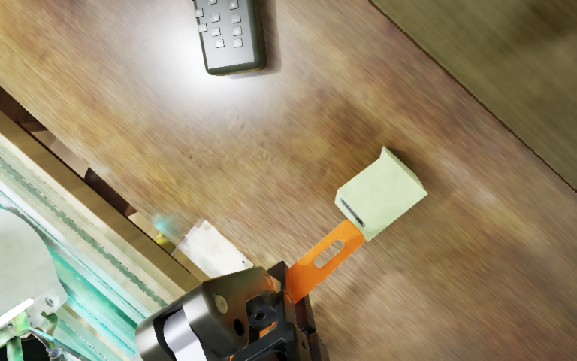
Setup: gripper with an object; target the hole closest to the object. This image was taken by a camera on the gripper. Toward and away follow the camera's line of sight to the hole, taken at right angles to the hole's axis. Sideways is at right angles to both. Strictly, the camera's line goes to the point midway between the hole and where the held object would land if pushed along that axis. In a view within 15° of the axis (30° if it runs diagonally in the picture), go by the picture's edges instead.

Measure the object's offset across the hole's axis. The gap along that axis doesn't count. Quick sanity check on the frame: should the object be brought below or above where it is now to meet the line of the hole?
Above
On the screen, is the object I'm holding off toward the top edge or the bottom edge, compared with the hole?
bottom
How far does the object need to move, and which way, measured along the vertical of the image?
11.1 mm toward the top
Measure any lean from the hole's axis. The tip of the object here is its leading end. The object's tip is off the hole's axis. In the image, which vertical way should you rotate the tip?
Down
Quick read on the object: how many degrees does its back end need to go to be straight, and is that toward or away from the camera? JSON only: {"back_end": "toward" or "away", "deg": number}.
{"back_end": "away", "deg": 4.7}
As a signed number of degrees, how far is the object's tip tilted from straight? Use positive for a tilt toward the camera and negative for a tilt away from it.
-4.7°
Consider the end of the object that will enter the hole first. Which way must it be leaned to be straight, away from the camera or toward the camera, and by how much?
Toward the camera, 4.7°
